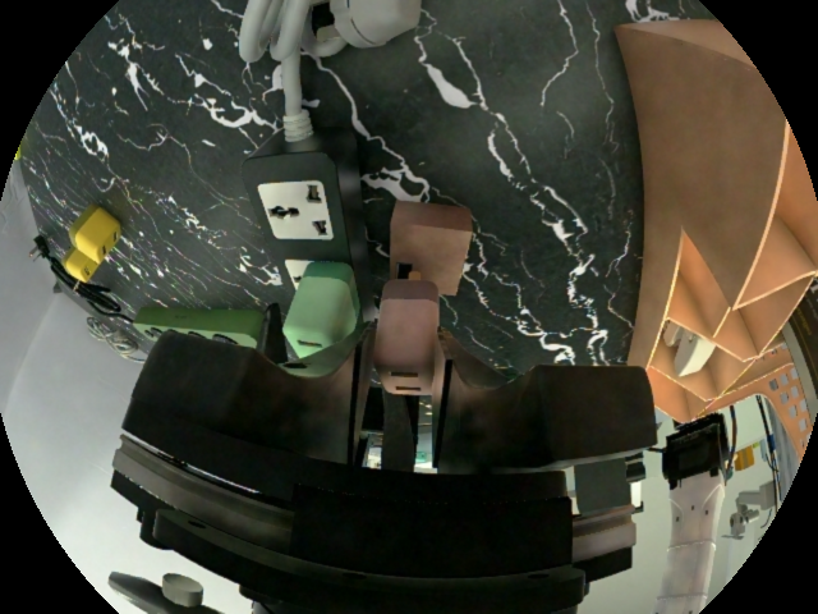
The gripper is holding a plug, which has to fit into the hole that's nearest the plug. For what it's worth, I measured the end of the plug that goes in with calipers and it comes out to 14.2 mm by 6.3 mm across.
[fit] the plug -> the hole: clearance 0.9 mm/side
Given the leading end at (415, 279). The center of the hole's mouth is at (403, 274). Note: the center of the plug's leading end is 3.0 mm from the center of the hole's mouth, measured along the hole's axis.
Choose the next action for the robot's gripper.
Roll the plug 8° clockwise, as seen from its rear end. Shift the plug 7.3 mm left. Then push it straight in.

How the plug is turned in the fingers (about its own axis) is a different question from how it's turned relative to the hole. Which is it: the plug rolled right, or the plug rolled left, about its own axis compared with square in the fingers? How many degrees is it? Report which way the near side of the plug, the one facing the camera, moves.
left, 6°

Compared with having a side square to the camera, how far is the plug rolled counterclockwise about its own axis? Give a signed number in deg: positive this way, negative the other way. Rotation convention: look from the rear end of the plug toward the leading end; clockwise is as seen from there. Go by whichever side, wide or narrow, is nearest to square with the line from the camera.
8

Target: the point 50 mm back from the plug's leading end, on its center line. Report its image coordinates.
(408, 360)

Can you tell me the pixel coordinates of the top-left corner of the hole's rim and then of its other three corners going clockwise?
(396, 263), (411, 265), (409, 284), (396, 282)

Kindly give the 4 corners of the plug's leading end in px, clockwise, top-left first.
(409, 271), (420, 271), (422, 287), (411, 287)

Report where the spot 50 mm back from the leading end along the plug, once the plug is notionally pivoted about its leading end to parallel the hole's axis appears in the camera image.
(406, 359)

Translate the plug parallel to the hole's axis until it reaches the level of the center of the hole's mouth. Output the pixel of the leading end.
(416, 275)
